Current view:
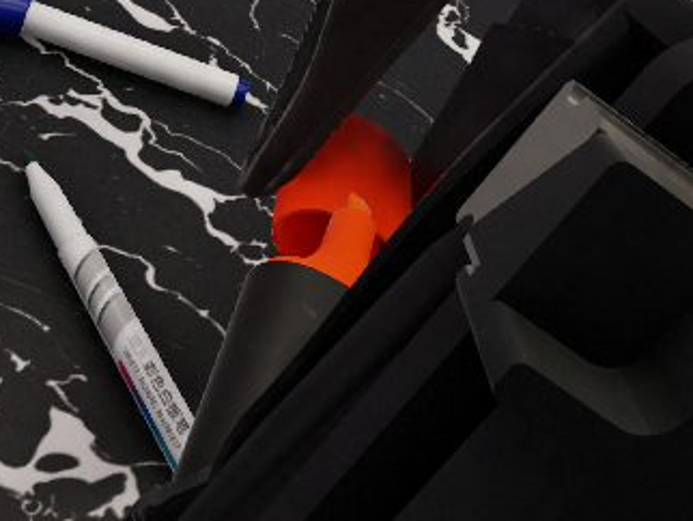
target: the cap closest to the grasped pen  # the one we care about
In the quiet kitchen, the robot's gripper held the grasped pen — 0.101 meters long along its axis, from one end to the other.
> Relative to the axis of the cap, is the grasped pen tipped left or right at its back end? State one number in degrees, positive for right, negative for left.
-8

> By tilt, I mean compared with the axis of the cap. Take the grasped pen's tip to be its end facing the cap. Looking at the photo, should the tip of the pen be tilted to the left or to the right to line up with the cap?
To the left.

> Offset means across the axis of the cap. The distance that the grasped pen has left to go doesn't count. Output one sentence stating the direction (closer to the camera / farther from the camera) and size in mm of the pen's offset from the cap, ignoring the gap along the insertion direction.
The pen is 15.6 mm closer to the camera.

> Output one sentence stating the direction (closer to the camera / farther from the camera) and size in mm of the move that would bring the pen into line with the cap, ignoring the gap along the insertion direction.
Move it 15.6 mm farther from the camera.

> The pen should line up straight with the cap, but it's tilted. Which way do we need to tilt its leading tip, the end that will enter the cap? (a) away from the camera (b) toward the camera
a

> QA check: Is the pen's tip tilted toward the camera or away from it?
The tip is tilted 4° toward the camera.

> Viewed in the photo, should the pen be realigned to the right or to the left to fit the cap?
Left

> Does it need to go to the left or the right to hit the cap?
left
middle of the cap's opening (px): (341, 255)
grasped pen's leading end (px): (361, 198)
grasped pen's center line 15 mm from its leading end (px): (341, 260)
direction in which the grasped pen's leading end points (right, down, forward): [0.27, -0.60, 0.75]
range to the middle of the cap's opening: 24.7 cm
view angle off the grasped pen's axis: 44°
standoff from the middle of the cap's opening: 2.9 mm
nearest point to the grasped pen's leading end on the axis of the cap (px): (340, 266)
